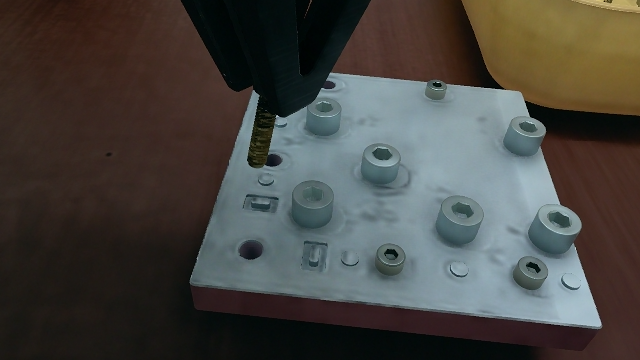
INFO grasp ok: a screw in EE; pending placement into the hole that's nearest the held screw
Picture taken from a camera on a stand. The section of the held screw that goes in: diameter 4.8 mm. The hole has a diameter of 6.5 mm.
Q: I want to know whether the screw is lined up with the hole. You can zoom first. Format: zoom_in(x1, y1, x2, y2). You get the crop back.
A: zoom_in(150, 100, 380, 330)
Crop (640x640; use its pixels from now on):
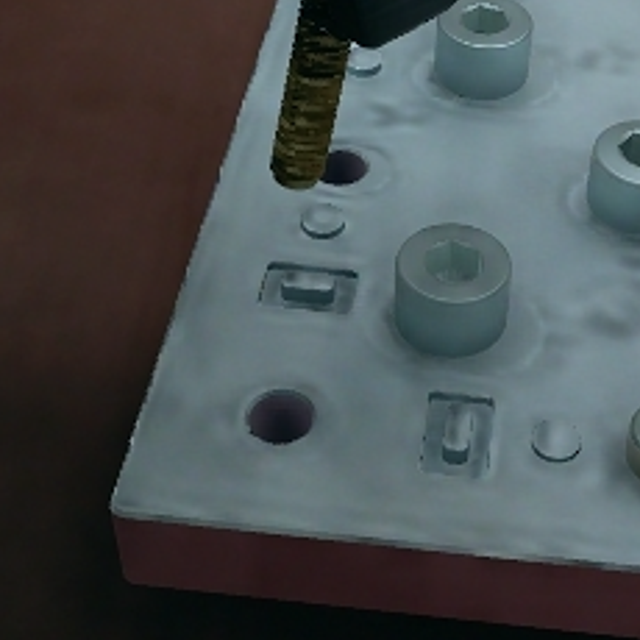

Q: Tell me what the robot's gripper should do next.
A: Swing the screw's back end 11.2 degrees to the left and 8.8 degrees nearer to the camera, pivoting on its bottom. Move the screw 2.2 mm to the left and 2.5 mm nearer to the camera. Then guide it straight in.
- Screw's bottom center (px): (294, 180)
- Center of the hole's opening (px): (280, 416)
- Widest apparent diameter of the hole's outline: 65 px
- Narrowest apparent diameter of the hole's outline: 50 px
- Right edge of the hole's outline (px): (313, 414)
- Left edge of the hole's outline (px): (247, 418)
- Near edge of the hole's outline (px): (281, 442)
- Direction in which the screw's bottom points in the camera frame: [-0.23, 0.81, 0.53]

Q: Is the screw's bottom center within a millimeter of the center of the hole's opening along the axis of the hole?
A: No
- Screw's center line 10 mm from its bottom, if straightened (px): (291, 92)
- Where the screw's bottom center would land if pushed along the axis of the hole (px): (301, 396)
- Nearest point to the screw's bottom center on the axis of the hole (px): (270, 200)
